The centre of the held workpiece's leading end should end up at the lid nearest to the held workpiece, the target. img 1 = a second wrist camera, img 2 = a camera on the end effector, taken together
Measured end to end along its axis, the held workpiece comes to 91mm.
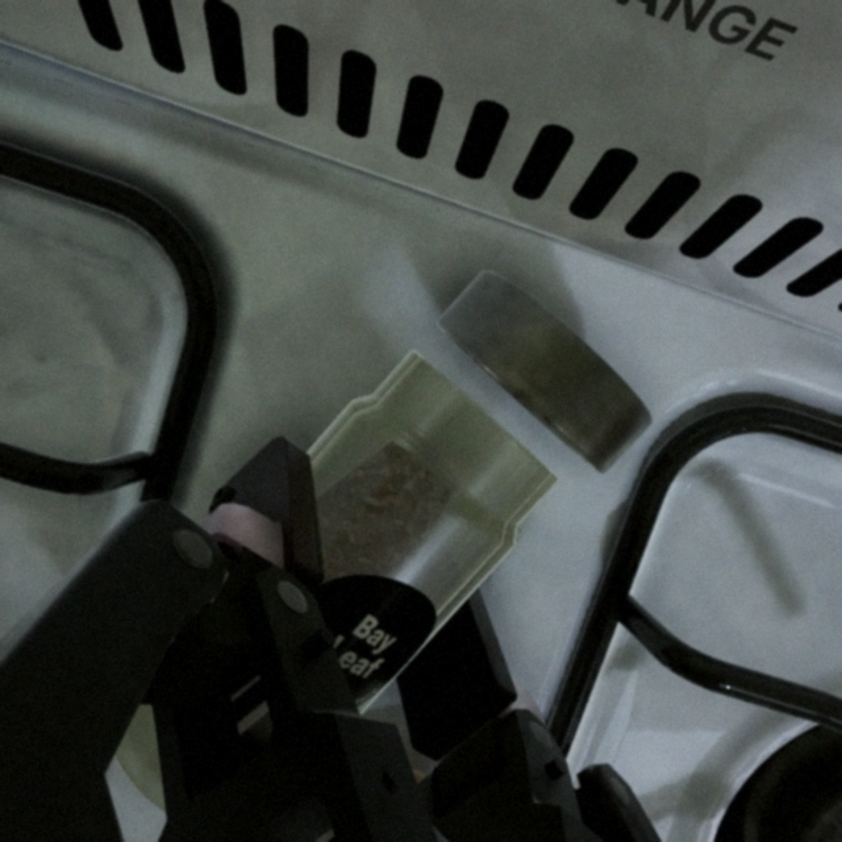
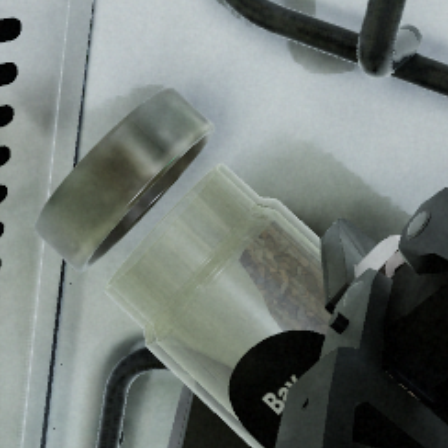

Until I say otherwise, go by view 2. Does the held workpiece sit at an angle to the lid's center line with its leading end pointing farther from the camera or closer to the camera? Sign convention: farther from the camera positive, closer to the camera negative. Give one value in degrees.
+1.1

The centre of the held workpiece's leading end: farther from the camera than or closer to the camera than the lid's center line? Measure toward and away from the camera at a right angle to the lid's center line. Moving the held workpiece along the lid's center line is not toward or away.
Farther

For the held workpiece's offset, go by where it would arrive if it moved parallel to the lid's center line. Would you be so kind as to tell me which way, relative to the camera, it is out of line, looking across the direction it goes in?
Away from the camera

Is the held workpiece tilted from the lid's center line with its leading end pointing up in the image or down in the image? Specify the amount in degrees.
0.0 degrees
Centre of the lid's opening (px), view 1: x=517, y=398
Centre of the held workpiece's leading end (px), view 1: x=486, y=413
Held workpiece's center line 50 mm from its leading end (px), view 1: x=319, y=600
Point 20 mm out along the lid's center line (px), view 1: x=448, y=473
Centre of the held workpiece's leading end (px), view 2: x=164, y=224
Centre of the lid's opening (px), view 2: x=150, y=198
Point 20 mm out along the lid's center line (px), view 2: x=216, y=259
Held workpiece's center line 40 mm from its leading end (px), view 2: x=296, y=346
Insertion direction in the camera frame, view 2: [-0.75, -0.66, 0.07]
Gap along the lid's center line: 6 mm
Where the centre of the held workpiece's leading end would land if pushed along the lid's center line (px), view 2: x=144, y=206
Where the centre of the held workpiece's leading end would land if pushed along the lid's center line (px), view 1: x=507, y=389
